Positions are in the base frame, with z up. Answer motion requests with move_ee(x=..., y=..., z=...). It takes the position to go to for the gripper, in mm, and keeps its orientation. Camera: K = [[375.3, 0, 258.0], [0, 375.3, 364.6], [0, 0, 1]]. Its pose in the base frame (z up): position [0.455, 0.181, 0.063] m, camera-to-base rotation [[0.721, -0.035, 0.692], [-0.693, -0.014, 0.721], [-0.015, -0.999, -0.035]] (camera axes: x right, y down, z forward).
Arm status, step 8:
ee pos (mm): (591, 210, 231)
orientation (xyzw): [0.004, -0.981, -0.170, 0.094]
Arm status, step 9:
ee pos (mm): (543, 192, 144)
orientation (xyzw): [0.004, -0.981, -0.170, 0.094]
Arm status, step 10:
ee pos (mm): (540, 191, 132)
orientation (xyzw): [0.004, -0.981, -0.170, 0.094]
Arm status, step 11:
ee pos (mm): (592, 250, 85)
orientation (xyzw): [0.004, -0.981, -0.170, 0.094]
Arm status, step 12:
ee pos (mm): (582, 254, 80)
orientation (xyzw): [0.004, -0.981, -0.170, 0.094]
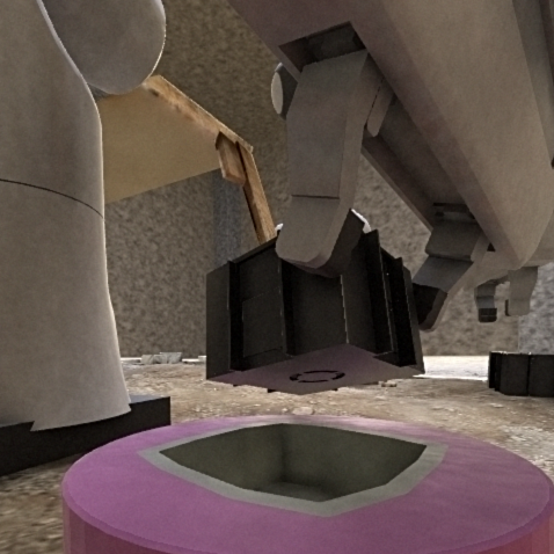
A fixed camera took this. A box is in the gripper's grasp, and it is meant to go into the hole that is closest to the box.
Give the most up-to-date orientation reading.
[0.004, -0.981, -0.170, 0.094]
